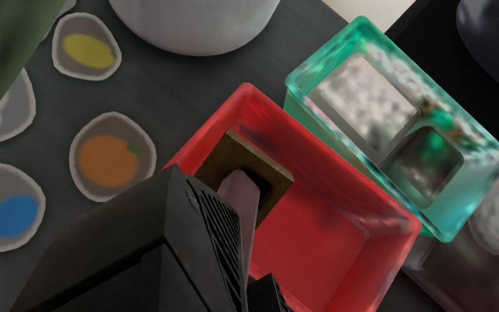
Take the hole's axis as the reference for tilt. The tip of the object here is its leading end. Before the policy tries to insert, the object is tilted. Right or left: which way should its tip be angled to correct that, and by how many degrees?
Left, 2 degrees
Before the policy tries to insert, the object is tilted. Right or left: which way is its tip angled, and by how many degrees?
Right, 2 degrees
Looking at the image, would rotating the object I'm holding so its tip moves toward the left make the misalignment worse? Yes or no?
No
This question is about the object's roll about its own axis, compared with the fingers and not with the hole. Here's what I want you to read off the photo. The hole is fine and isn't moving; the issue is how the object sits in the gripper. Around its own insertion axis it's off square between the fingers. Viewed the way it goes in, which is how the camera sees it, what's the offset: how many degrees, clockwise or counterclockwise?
13 degrees counterclockwise
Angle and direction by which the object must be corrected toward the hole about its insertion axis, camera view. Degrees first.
11° counterclockwise
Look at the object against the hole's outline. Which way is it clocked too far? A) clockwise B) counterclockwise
A
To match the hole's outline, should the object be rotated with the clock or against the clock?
against
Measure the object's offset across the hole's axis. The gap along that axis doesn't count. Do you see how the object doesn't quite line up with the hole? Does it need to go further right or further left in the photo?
It needs to go further right.
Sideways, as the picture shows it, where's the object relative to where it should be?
Too far left
